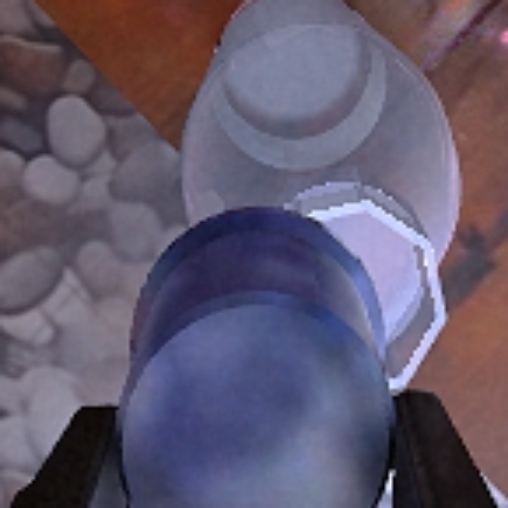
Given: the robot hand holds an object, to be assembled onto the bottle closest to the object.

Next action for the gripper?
Move the object 12.8 mm right. Then slide it straight on.
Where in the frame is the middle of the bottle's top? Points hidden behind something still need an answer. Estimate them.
(350, 300)
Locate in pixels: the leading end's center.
(258, 333)
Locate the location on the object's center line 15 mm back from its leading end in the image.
(256, 409)
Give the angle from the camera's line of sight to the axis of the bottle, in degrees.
26
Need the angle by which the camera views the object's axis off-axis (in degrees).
29
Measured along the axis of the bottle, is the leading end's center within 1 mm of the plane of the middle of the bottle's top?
no
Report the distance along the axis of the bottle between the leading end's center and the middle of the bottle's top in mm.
4.6 mm
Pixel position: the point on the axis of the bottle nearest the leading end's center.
(354, 317)
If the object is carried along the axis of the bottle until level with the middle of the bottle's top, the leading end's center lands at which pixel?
(258, 315)
